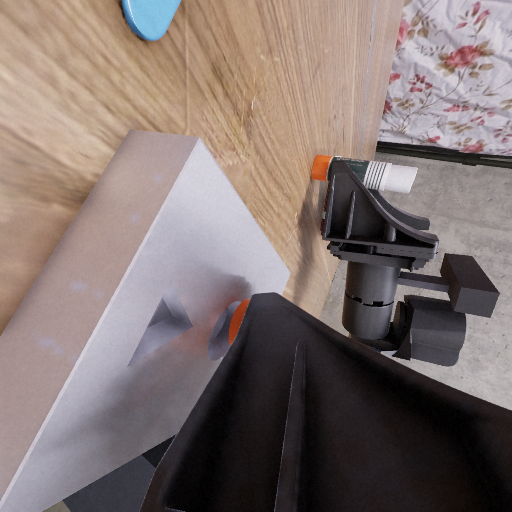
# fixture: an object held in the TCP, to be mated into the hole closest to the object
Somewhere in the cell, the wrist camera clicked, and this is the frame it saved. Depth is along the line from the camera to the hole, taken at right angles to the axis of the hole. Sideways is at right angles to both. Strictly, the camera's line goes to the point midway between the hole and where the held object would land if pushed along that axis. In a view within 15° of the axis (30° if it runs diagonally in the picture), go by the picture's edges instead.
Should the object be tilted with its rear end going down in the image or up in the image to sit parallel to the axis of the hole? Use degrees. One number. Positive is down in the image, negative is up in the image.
9
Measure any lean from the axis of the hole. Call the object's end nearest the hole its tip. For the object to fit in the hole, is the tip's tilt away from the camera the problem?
Yes
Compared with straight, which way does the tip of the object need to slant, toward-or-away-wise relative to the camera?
Toward the camera
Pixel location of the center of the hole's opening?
[227, 330]
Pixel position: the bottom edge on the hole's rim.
[212, 360]
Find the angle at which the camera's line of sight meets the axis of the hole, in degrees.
67°
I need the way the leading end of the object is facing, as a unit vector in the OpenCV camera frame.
[-0.85, -0.07, 0.52]
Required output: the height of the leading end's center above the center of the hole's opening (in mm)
8 mm
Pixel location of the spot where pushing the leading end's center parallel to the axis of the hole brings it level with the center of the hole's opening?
[232, 319]
